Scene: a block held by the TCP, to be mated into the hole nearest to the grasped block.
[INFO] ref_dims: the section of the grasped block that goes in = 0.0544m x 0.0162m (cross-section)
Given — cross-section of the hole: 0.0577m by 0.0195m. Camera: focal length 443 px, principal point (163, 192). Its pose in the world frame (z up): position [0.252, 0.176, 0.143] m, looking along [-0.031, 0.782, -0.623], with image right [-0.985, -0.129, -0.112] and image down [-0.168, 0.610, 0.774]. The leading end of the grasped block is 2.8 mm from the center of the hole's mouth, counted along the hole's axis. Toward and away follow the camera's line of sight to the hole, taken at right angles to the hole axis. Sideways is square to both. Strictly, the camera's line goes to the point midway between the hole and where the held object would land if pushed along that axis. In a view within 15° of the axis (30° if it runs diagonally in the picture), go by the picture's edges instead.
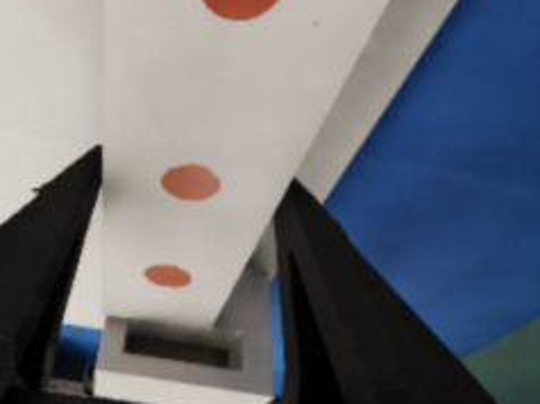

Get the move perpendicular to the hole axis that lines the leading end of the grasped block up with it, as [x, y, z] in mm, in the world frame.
[-15.4, 0.0, 14.5]
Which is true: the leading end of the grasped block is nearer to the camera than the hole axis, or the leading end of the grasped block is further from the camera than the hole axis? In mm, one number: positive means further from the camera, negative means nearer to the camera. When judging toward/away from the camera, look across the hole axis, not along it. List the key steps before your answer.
Leading end at (157, 306), hole at (184, 341)
Gap along the axis ≈ 2.8 mm
Pushed straight in, it lands at (156, 308)
Its miss has a component of 19.9 px further from the camera
Scale that way ≈ 1.92 px/mm
Offset = 19.9 / 1.92 = 10.4 mm
Answer: 10.4
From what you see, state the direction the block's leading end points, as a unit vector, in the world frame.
[-0.01, 1.00, -0.01]
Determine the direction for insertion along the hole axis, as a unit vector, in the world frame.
[0.00, 1.00, 0.00]
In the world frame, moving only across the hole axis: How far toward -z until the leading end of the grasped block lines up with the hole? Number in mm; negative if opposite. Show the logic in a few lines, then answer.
Move to the right ≈ 18.4 mm, along [-0.97, 0.00, 0.24]
Move further from the camera ≈ -10.4 mm, along [-0.24, 0.00, -0.97]
z: 18.4 × 0.24 + -10.4 × -0.97 = 14.5 mm
Answer: -14.5
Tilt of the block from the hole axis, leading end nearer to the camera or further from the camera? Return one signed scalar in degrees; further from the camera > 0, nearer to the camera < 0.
1
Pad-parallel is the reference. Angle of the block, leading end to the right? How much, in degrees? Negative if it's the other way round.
-1
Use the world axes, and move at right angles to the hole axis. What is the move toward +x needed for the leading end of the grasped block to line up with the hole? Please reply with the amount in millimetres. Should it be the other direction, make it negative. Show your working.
Move to the right ≈ 18.4 mm, along [-0.97, 0.00, 0.24]
Move further from the camera ≈ -10.4 mm, along [-0.24, 0.00, -0.97]
x: 18.4 × -0.97 + -10.4 × -0.24 = -15.4 mm
Answer: -15.4
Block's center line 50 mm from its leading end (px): (170, 257)
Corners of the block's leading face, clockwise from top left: (106, 284), (211, 299), (210, 329), (100, 314)
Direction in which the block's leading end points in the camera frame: [-0.12, 0.61, 0.79]
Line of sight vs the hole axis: 22°
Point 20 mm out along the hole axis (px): (191, 326)
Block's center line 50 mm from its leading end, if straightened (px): (171, 256)
